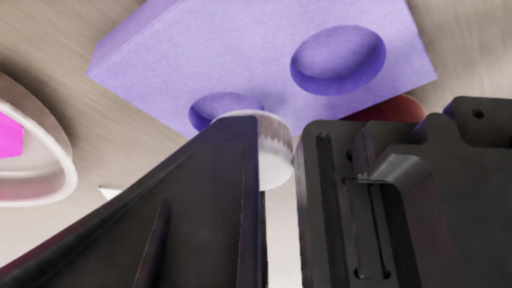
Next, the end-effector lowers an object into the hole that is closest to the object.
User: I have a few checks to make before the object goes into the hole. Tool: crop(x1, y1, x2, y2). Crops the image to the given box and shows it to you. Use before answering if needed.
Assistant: crop(160, 0, 400, 240)
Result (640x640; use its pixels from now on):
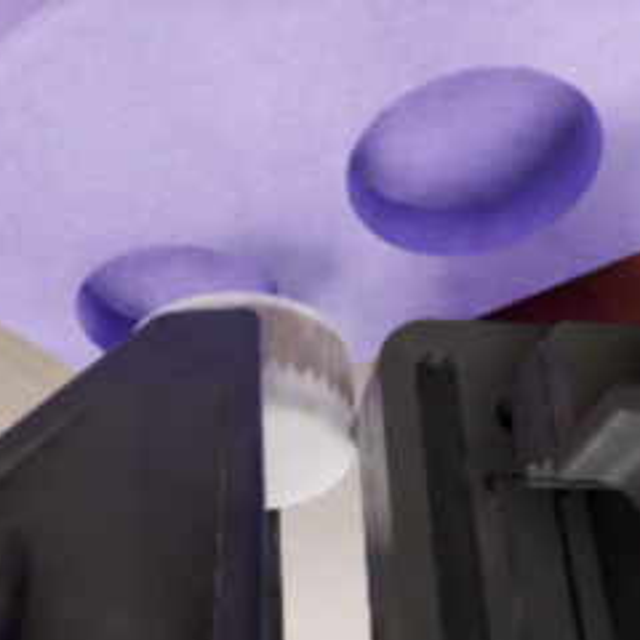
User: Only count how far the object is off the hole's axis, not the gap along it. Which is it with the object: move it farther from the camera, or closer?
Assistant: Move it farther from the camera, 7.7 mm.
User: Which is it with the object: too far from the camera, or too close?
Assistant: Too close to the camera, 7.7 mm.
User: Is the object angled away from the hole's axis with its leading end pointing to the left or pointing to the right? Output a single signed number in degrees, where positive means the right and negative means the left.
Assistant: +1
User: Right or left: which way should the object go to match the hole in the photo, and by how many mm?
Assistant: Left, 8.3 mm
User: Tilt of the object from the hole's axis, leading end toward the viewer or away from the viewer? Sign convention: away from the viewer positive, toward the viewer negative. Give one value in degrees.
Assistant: 0
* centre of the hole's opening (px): (180, 315)
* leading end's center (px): (238, 363)
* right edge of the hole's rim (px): (284, 318)
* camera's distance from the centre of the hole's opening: 13.5 cm
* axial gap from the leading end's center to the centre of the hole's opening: 13.7 mm
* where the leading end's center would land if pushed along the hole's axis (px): (238, 284)
